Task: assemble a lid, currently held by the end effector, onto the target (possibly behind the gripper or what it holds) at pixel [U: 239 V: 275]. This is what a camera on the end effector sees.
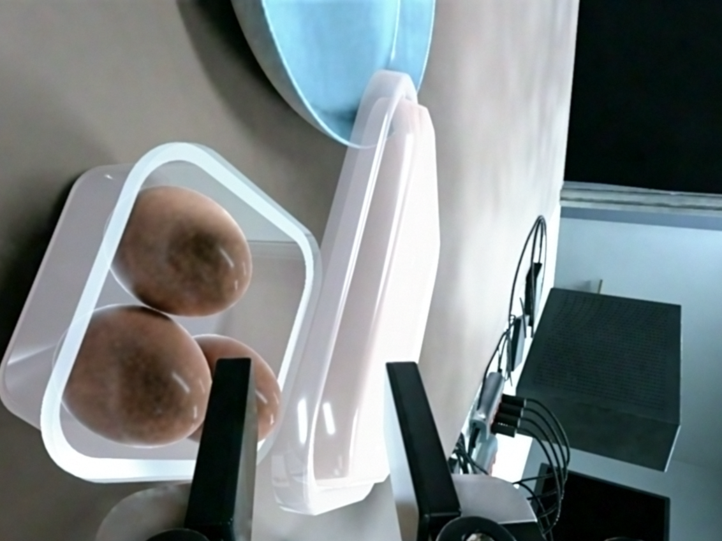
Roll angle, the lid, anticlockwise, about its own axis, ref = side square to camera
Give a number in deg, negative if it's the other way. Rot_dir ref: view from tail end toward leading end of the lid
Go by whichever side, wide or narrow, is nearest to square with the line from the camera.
-15

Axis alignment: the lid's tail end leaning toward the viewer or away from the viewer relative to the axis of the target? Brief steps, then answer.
Leading end at [366, 314]
10 mm back along its center line: [401, 321]
If it were straight, that would be at [399, 320]
The difference has a component of 3.0 px away from the viewer
At about 1.33 px/mm, that's 3.0 / 1.33 = 2.3 mm
Its tail end leans asin(2.3 / 10) = 13° that way, so its leading end points toward the viewer
Answer: away

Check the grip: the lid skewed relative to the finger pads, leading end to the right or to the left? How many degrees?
left, 68 degrees

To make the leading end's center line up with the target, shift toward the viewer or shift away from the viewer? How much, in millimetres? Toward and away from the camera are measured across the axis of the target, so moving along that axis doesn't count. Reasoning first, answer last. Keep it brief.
Leading end at [366, 314], target at [239, 275]
Gap along the axis ≈ 44.1 mm
Pushed straight on, it lands at [242, 291]
Its miss has a component of 5.1 px away from the viewer
Scale that way ≈ 2.09 px/mm
Offset = 5.1 / 2.09 = 2.4 mm
Answer: toward, 2.4 mm

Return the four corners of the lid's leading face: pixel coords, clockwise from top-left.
[382, 19], [414, 233], [357, 493], [245, 520]

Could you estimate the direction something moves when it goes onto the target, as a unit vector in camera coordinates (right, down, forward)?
[-0.90, -0.16, 0.42]

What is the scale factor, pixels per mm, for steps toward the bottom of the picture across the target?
3.2

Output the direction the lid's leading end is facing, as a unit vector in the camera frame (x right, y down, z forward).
[-0.97, -0.17, 0.20]

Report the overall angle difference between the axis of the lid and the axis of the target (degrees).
13 degrees
